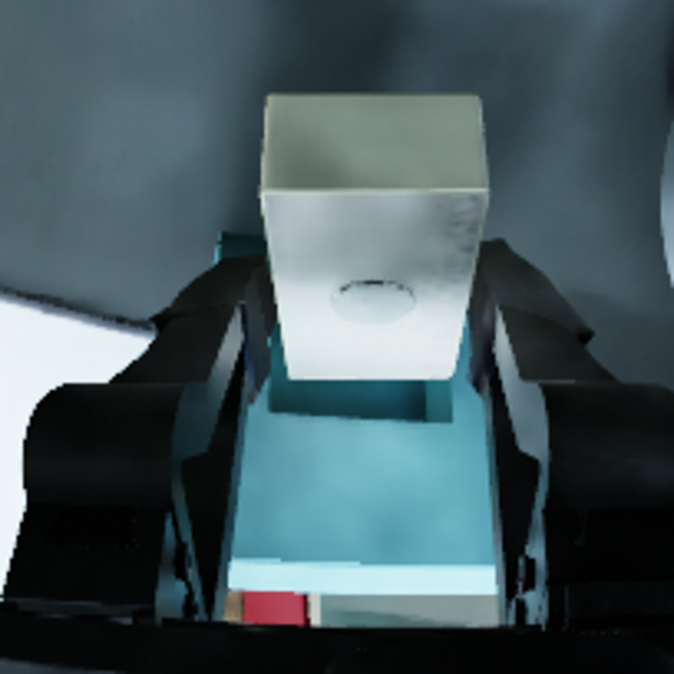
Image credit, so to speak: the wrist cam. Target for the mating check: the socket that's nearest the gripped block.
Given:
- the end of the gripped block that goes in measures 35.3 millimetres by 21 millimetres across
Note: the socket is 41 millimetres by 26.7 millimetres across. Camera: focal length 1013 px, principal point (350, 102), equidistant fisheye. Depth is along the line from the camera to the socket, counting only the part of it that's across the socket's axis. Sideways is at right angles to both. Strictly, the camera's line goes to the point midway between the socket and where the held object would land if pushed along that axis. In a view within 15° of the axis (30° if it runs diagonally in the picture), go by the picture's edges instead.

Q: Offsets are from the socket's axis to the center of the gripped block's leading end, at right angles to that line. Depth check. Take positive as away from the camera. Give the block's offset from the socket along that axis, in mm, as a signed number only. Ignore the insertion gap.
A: +3.3
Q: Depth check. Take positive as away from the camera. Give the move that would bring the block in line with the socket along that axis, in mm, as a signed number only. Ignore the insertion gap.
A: -3.3
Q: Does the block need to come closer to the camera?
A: Yes.
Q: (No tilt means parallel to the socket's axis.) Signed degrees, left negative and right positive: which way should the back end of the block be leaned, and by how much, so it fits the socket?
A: +11°
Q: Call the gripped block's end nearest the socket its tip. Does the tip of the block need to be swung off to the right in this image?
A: No.
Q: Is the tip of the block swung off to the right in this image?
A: Yes.
